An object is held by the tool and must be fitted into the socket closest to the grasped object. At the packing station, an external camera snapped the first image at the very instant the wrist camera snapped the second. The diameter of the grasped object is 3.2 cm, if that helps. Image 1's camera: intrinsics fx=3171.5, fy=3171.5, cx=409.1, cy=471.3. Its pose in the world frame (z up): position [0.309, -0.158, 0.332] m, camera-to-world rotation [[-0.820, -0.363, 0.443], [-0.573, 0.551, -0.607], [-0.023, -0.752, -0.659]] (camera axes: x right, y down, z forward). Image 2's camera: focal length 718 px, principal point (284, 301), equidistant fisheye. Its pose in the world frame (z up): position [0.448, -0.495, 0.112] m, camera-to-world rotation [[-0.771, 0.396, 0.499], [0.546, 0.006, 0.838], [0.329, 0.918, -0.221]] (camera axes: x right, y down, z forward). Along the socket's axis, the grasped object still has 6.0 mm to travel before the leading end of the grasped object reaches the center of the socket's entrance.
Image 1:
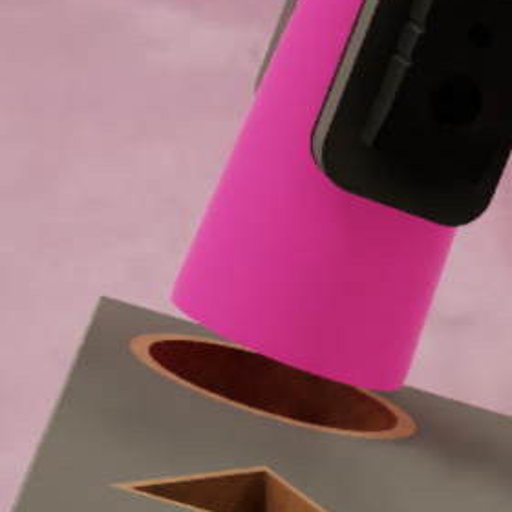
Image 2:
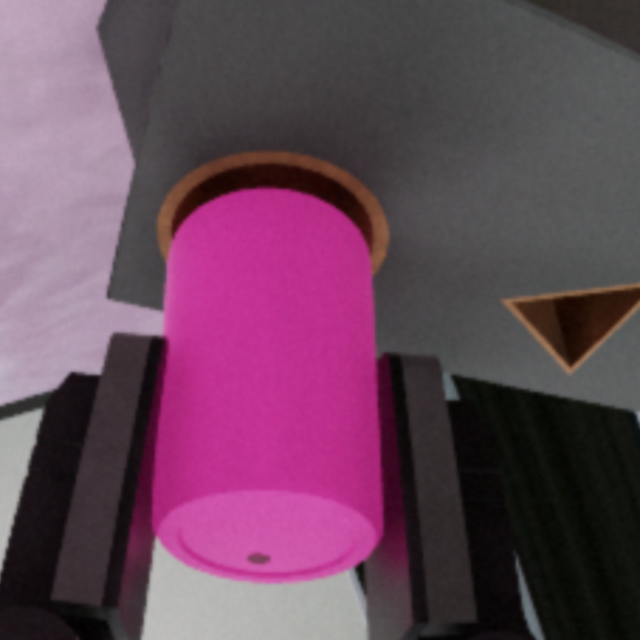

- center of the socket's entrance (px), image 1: (273, 384)
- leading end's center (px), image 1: (286, 340)
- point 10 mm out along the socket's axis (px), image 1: (296, 310)
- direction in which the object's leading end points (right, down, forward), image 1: [-0.37, 0.91, 0.20]
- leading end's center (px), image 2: (269, 268)
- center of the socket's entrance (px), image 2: (272, 241)
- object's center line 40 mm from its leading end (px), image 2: (260, 492)
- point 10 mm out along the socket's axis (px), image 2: (269, 287)
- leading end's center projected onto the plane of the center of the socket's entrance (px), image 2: (270, 241)
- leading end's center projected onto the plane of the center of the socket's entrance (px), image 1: (273, 384)
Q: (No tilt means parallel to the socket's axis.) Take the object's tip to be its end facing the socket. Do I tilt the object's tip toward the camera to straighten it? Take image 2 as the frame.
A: Yes.
